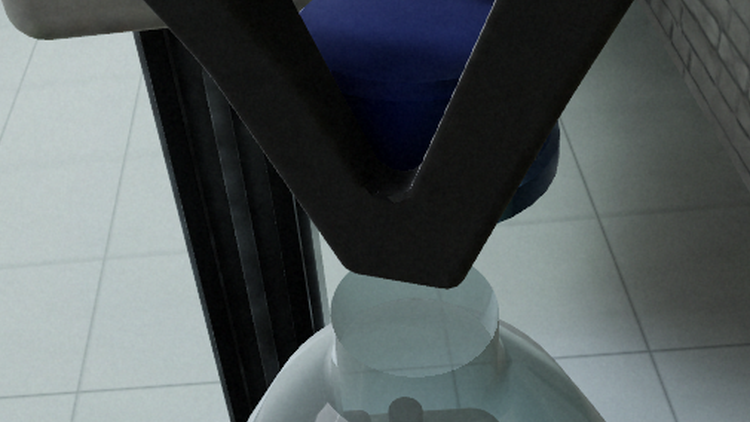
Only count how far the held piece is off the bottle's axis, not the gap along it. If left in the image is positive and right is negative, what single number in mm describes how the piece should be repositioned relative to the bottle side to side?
+2 mm
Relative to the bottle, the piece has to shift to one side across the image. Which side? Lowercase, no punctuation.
left
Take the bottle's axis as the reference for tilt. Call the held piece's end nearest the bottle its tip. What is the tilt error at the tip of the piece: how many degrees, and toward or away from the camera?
5° toward the camera
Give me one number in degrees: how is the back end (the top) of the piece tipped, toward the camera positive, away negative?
-5°
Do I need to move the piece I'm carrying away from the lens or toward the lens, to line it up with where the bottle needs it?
I need to move it away from the lens.
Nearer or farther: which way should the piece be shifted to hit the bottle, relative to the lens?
Farther
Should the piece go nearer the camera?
No
